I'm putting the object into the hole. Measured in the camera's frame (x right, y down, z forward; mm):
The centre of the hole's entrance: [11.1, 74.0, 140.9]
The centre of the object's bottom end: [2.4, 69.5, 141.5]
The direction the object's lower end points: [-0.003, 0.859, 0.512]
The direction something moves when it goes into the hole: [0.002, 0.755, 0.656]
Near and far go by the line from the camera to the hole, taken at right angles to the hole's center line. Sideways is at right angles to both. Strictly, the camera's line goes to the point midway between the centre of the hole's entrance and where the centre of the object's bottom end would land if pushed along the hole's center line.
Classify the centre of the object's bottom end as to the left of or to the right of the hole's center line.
Left
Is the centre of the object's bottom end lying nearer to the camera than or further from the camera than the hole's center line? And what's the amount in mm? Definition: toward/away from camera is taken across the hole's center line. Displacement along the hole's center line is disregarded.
2.4 mm further
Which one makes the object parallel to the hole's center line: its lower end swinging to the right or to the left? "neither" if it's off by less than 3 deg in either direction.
neither
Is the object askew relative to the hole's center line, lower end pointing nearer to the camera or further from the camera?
Nearer
